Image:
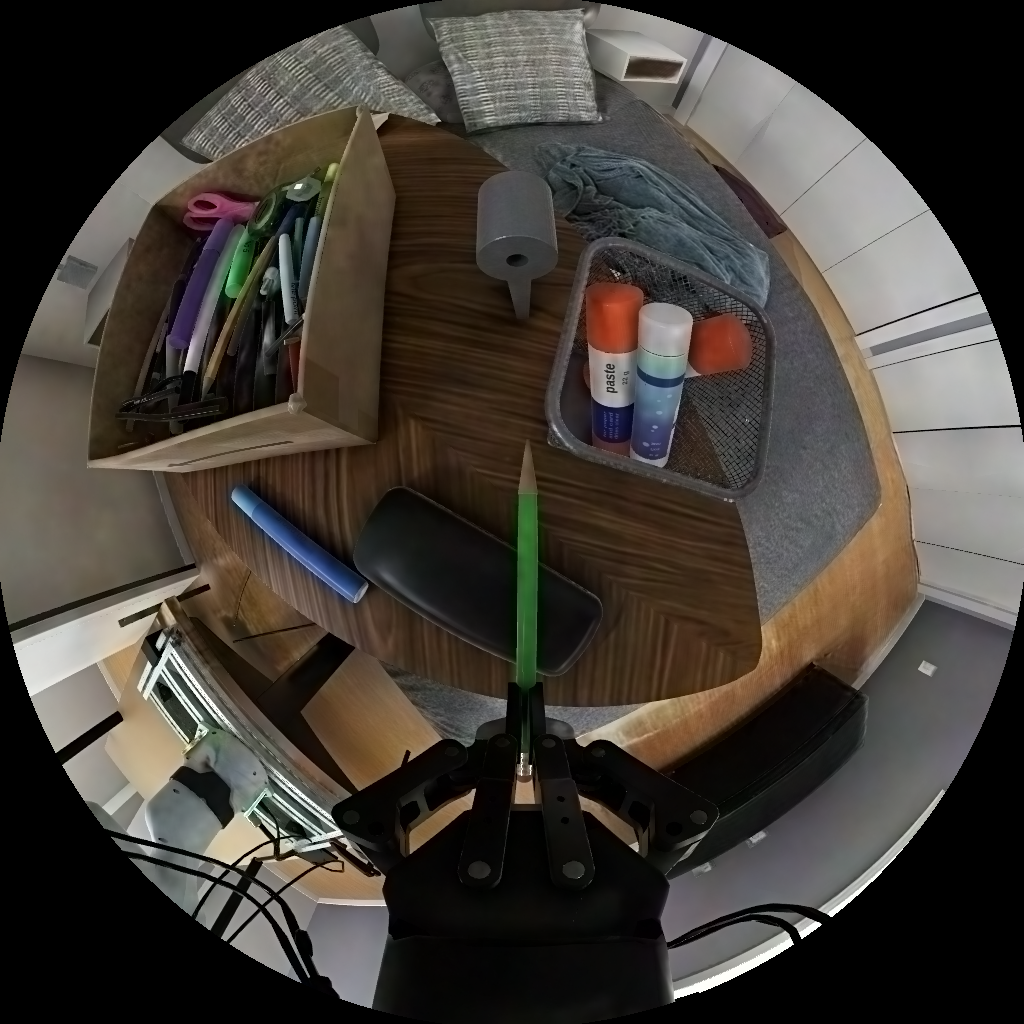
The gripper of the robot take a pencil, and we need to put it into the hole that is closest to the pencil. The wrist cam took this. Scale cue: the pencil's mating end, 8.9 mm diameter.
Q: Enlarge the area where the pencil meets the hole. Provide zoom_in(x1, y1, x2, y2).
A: zoom_in(320, 140, 730, 550)
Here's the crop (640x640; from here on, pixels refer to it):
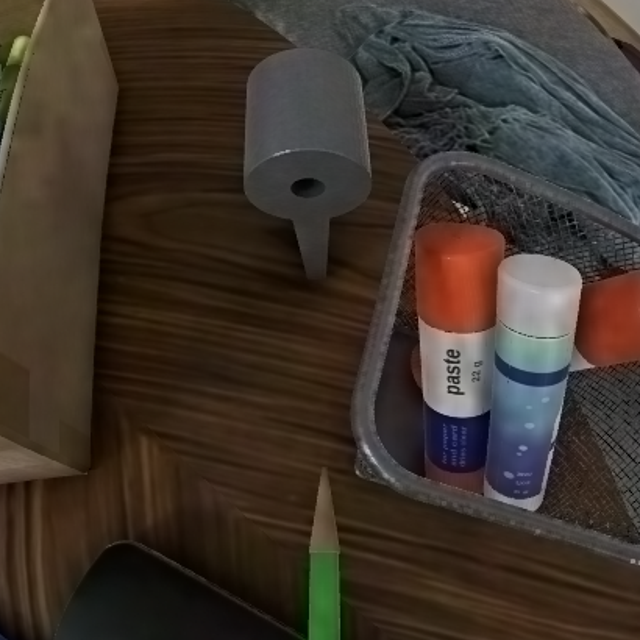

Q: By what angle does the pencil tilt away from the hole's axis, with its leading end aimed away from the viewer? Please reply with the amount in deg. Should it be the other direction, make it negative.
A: 4

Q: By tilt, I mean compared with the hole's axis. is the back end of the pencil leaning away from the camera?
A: no

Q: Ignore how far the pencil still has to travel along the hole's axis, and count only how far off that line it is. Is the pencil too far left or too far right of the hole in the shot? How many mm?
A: Right, 3 mm

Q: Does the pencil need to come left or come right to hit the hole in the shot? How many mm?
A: Left, 3 mm

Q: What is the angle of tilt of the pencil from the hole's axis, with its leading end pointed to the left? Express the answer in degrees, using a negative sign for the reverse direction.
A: -1

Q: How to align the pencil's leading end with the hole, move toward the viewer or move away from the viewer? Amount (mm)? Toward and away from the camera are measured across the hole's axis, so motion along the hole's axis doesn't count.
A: toward, 4 mm
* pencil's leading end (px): (324, 467)
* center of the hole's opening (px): (307, 188)
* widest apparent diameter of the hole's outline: 35 px
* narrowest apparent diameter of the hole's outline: 19 px
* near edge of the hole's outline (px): (307, 178)
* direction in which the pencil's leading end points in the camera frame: [0.00, -1.00, 0.00]
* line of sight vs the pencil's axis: 78 degrees
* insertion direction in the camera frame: [-0.02, -1.00, -0.06]
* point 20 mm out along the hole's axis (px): (309, 235)
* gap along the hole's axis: 96 mm
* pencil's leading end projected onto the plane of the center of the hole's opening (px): (315, 194)
